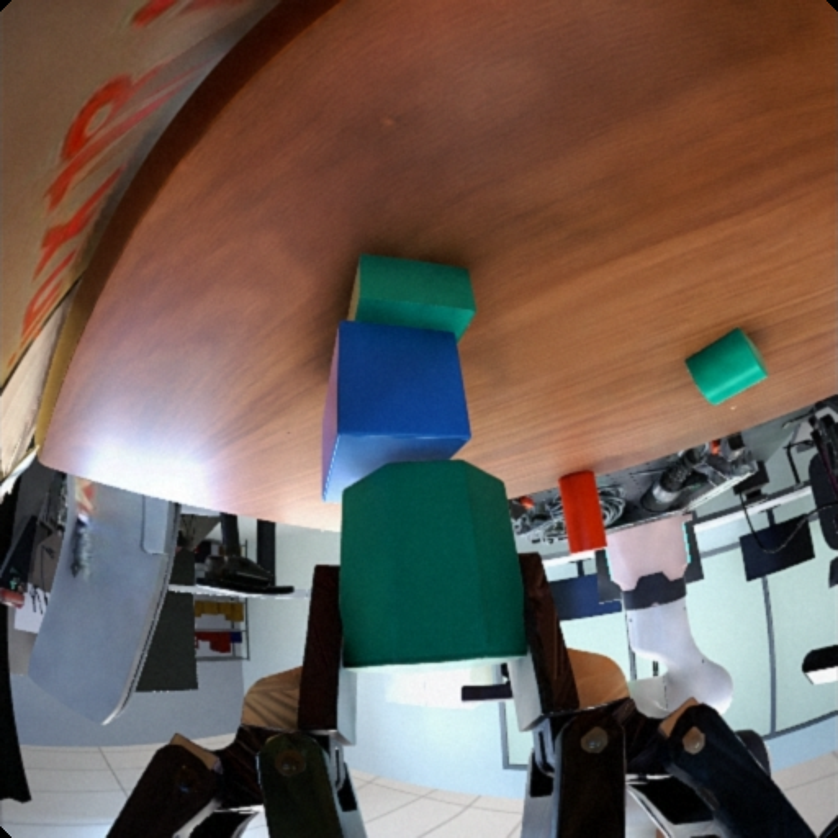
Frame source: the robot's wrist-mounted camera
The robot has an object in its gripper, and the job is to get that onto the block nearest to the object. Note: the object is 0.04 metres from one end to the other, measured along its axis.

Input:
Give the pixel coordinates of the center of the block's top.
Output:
[380, 478]
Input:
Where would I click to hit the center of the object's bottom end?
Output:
[423, 500]
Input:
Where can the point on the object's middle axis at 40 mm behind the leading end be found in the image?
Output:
[435, 667]
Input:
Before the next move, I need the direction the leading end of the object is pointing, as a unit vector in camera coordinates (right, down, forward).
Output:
[-0.06, -0.78, 0.62]
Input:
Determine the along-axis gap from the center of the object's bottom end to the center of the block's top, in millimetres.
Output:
8.7 mm
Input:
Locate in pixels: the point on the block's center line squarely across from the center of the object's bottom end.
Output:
[382, 510]
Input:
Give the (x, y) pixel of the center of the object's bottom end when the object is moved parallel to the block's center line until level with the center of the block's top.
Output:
[420, 466]
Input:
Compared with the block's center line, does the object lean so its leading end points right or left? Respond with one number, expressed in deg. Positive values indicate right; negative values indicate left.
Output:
1
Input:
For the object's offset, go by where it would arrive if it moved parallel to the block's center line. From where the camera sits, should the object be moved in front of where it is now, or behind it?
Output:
behind
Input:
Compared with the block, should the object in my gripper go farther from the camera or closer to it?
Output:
It should go farther from the camera.
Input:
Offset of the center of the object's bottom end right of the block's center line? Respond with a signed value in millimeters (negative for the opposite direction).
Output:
10.5
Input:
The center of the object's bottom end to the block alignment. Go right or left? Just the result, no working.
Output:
left
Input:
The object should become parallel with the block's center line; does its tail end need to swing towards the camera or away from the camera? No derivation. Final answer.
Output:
away
